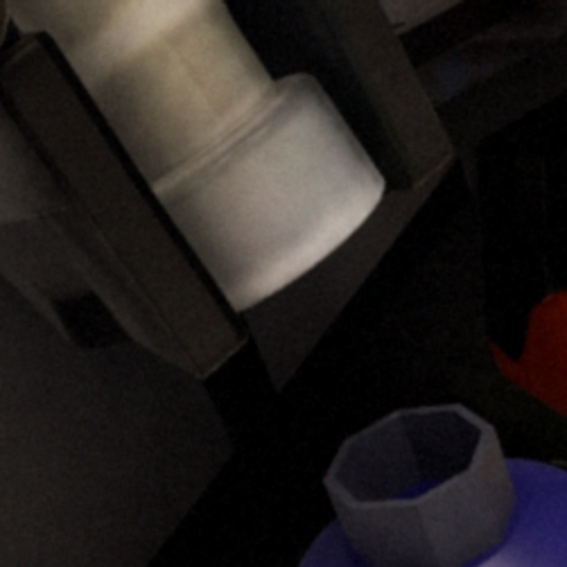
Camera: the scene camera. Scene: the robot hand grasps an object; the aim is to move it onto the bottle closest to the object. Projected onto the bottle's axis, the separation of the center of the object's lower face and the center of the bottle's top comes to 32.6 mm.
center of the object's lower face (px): (282, 249)
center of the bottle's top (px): (407, 454)
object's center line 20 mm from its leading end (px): (182, 106)
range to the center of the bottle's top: 14.7 cm
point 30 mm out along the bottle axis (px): (333, 254)
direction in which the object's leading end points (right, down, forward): [0.56, 0.74, 0.38]
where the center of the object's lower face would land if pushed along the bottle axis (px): (367, 464)
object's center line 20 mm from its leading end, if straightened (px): (218, 89)
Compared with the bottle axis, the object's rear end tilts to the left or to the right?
left
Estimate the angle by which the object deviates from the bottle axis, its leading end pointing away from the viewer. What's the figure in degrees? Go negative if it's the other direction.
-5
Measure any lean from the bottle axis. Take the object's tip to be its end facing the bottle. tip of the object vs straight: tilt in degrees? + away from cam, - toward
-5°
